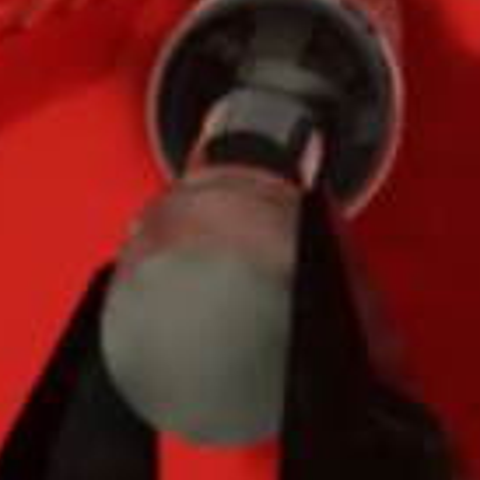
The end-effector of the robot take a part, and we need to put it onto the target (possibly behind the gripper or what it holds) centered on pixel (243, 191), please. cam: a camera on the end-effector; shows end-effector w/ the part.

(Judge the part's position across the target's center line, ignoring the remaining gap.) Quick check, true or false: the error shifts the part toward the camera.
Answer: False
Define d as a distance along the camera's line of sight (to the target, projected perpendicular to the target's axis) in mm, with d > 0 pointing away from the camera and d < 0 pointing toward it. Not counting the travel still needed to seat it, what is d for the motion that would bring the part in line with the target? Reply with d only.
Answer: -2
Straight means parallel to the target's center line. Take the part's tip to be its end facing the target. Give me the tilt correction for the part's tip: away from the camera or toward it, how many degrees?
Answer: Away from the camera, 6.1°
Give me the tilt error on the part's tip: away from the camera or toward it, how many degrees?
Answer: Toward the camera, 6.1°
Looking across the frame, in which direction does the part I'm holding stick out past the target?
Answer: To the right.
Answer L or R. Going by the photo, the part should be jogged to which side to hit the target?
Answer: L
